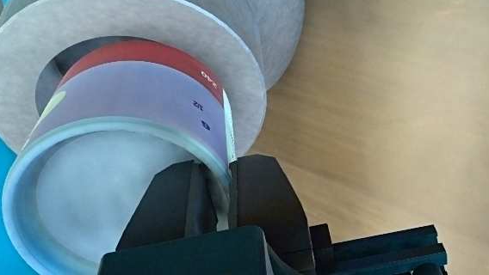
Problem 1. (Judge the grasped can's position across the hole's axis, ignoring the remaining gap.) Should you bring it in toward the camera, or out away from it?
Out away from it

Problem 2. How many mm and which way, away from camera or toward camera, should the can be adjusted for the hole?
2.5 mm away from the camera.

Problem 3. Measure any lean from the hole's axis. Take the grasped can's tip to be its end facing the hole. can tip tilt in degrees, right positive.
3

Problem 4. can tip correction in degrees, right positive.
-3

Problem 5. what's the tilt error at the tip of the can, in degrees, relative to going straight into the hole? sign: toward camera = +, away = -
-12°

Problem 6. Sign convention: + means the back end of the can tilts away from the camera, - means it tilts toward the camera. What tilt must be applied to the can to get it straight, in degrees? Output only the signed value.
+12

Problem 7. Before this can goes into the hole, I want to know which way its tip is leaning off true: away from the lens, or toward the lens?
Away from the lens

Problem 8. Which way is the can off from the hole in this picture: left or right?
right
